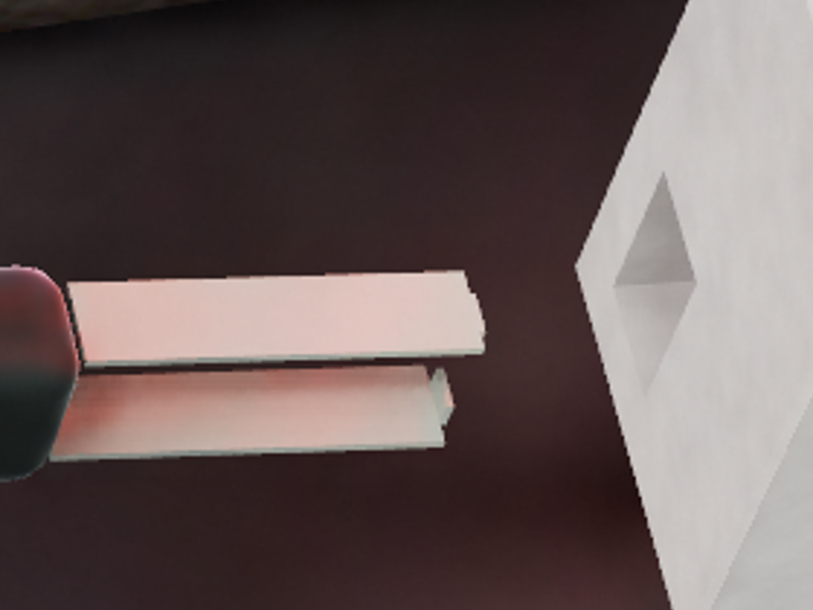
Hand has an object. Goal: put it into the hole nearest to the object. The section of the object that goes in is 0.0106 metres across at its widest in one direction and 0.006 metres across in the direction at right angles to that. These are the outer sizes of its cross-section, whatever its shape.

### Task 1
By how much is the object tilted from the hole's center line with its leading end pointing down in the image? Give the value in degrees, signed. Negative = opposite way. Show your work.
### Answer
Leading end at [460, 359]
20 mm back along its center line: [158, 369]
If it were straight, that would be at [158, 380]
The difference has a component of 11.0 px up in the image
At about 15.99 px/mm, that's 11.0 / 15.99 = 0.7 mm
Its back end leans asin(0.7 / 20) = 2° that way, so its leading end points down in the image
Answer: 2
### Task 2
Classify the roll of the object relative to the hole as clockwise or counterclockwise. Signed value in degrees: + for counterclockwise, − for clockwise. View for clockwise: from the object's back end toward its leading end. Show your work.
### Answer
Across its leading end, its midline runs from [450, 321] to [471, 397]
Matched to the hole, that would run from [450, 320] to [470, 399]
So it's rolled about 2° counterclockwise
Answer: 2
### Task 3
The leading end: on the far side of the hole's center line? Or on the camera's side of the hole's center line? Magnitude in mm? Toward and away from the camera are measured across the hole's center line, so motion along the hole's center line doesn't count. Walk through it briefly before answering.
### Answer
Leading end at [460, 359], hole at [654, 285]
Gap along the axis ≈ 15.4 mm
Pushed straight in, it lands at [690, 343]
Its miss has a component of 31.9 px towards the camera
Scale that way ≈ 5.3 px/mm
Offset = 31.9 / 5.3 = 6.0 mm
Answer: 6.0 mm to the camera's side
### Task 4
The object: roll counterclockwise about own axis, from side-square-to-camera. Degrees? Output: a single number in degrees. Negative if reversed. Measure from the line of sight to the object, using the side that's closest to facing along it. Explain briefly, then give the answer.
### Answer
Across its leading end, its midline runs from [450, 321] to [471, 397]
Square to the camera, that would run from [459, 312] to [462, 406]
So it's rolled about 36° counterclockwise
Answer: 36
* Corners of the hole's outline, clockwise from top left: [663, 169], [697, 283], [644, 399], [612, 286]
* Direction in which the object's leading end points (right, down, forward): [0.96, -0.03, 0.29]
